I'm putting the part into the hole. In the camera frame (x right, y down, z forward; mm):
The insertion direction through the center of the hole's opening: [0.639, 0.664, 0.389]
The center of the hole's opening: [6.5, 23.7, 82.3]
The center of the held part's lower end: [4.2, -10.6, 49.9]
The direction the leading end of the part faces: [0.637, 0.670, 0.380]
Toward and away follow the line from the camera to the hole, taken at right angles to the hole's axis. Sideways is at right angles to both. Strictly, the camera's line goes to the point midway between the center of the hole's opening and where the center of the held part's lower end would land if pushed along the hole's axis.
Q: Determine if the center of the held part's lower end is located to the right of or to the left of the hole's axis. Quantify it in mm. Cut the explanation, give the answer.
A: right, 21.9 mm
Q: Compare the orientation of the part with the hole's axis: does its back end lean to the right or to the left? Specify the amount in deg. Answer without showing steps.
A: right, 0.3°
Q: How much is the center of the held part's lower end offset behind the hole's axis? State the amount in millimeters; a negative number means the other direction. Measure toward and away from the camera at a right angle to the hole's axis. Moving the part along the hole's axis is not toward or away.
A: -19.9
